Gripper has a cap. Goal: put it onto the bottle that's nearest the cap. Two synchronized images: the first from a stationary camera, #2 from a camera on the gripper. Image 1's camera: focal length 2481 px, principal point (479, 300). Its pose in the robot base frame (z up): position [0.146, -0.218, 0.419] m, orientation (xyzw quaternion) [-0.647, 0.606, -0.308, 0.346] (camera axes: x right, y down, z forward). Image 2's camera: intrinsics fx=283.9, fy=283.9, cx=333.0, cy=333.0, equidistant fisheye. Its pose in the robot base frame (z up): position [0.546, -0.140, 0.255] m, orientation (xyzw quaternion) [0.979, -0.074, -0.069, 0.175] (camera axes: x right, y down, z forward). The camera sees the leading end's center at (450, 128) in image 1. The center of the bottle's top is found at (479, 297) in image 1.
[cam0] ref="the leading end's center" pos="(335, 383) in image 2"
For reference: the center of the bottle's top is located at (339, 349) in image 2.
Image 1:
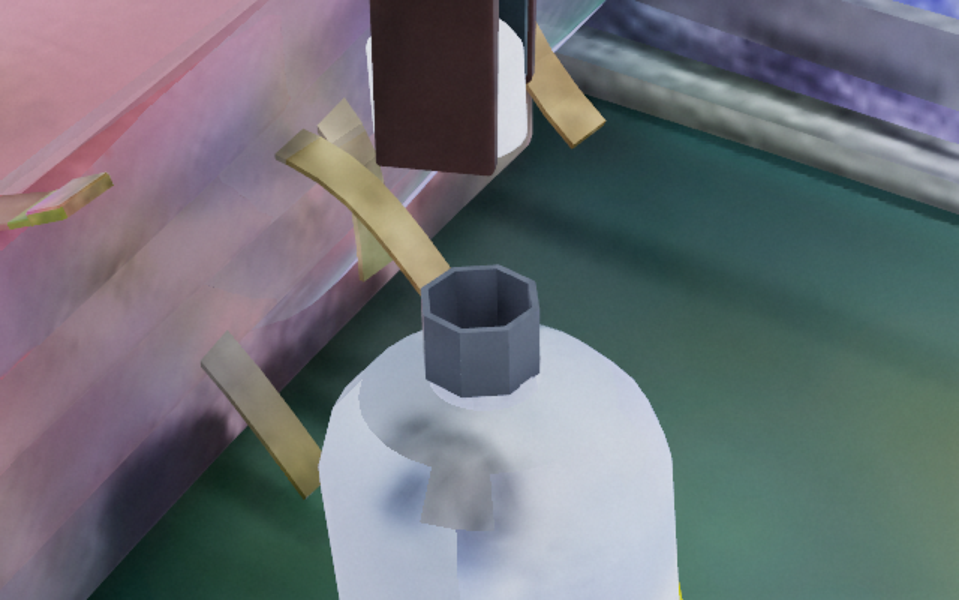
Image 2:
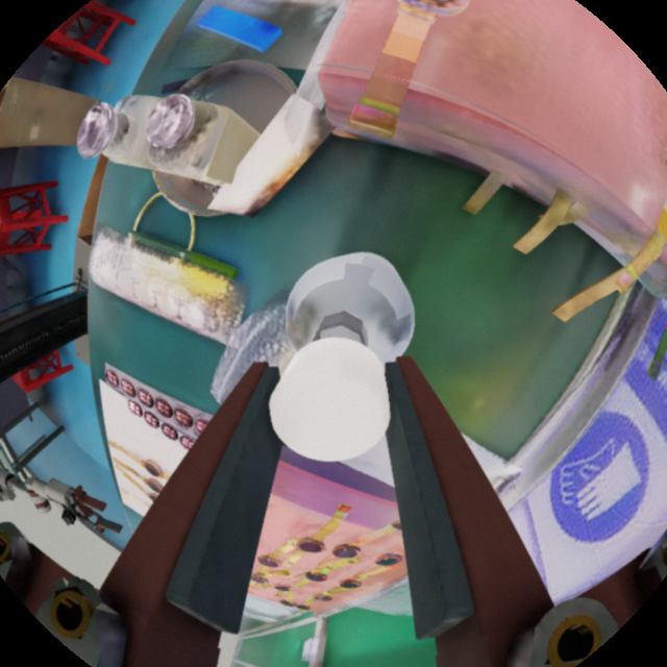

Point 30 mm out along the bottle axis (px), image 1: (476, 162)
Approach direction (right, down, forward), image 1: [0.02, 0.82, 0.57]
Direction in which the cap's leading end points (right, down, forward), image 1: [-0.01, 0.85, 0.52]
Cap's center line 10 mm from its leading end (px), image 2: (334, 404)
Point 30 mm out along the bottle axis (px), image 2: (330, 389)
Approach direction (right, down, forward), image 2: [0.11, -0.35, 0.93]
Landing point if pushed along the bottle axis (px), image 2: (344, 337)
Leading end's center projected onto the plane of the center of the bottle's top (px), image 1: (455, 288)
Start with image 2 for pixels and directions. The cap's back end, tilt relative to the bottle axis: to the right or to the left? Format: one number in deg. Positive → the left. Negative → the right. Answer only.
-4
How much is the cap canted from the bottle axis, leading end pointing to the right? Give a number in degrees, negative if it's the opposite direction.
-4
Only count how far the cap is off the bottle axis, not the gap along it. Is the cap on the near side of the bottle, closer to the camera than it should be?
Yes
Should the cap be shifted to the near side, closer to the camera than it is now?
No
